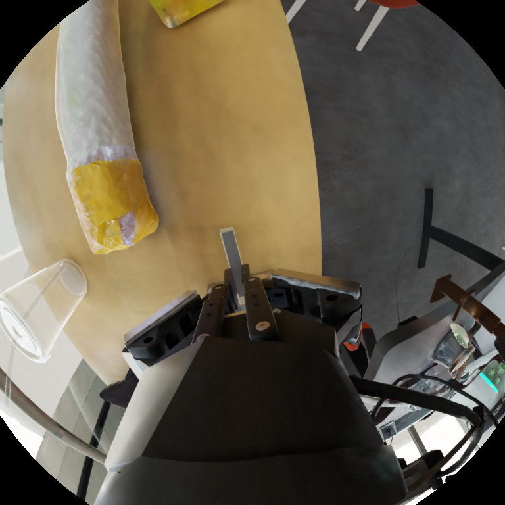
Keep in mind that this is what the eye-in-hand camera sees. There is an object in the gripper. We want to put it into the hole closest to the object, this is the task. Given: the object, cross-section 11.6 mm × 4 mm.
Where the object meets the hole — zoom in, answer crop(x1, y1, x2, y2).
crop(210, 240, 310, 340)
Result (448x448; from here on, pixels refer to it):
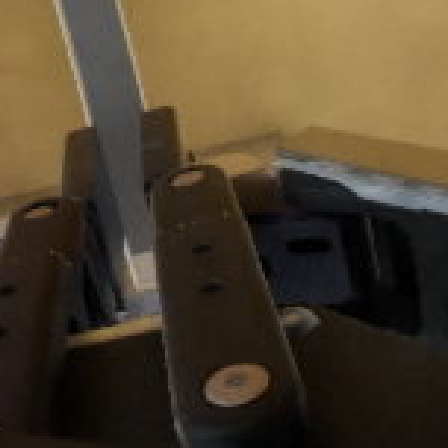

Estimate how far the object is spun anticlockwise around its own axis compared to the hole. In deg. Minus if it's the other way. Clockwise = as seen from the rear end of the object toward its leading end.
-0.9

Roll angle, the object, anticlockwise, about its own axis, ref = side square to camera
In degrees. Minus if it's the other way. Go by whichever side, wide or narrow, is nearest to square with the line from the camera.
-6.3

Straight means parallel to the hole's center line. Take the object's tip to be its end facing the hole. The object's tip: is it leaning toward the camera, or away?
toward

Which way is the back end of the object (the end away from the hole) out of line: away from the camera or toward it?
Away from the camera

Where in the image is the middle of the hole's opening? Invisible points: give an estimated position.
(151, 302)

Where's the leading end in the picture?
(164, 282)

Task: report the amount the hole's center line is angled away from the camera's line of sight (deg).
53.3

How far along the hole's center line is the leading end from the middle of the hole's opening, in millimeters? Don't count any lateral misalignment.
3.6 mm

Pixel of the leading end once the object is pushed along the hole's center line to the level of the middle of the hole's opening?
(168, 295)

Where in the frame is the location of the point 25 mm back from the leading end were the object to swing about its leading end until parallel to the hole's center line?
(132, 179)
